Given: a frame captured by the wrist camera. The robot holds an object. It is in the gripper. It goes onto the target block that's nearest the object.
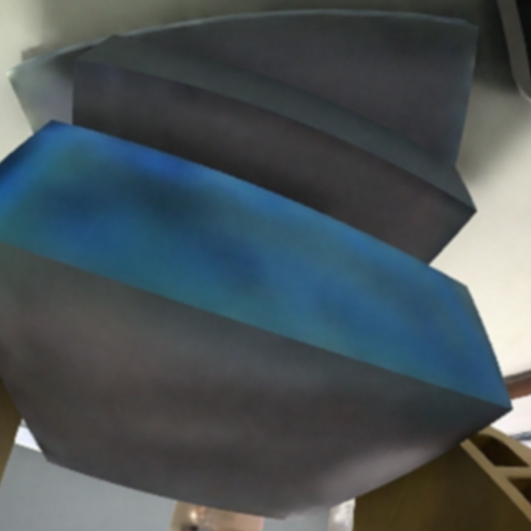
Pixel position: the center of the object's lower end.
[223, 347]
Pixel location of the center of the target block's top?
[246, 241]
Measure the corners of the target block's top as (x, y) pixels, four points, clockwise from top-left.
[73, 58], [483, 213], [338, 353], [74, 272]
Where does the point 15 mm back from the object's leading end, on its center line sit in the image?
[214, 415]
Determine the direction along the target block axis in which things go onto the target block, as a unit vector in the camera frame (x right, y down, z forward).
[0.19, -0.79, 0.58]
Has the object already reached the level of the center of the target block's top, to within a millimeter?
no
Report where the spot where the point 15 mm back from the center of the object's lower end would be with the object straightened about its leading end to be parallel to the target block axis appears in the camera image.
[209, 418]
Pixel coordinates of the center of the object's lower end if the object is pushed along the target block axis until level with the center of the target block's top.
[243, 242]
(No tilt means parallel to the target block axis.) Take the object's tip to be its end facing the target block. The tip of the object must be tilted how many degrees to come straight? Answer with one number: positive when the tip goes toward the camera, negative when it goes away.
+7°
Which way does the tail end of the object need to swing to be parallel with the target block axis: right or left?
left
